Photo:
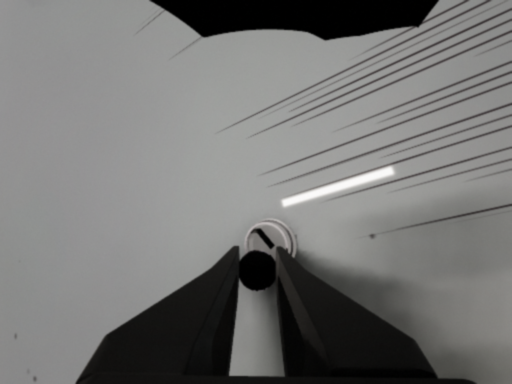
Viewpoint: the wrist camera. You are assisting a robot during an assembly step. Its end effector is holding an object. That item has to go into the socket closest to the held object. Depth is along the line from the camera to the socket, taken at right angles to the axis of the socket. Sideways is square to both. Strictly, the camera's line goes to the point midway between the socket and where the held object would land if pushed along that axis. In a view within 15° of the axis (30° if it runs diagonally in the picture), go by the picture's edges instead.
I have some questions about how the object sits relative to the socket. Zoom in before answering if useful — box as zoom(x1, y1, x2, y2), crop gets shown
zoom(180, 190, 320, 330)
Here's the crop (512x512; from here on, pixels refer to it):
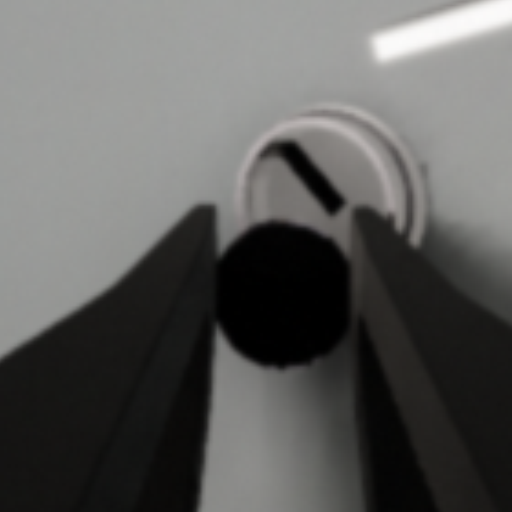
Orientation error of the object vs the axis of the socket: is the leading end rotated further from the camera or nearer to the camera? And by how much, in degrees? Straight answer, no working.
Further, 25 degrees
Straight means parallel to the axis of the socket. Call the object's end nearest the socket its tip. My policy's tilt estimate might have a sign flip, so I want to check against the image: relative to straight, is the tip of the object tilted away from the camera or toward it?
The tip is tilted away from the camera.
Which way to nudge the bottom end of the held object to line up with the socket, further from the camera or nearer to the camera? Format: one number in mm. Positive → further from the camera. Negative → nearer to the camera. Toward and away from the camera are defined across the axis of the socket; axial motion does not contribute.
-6.4
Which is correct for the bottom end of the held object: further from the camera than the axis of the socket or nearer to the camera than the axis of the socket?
Further
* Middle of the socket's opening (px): (311, 205)
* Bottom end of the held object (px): (283, 290)
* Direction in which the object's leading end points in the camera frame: [0.00, 0.15, 0.99]
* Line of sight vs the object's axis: 10 degrees
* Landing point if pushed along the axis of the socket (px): (296, 284)
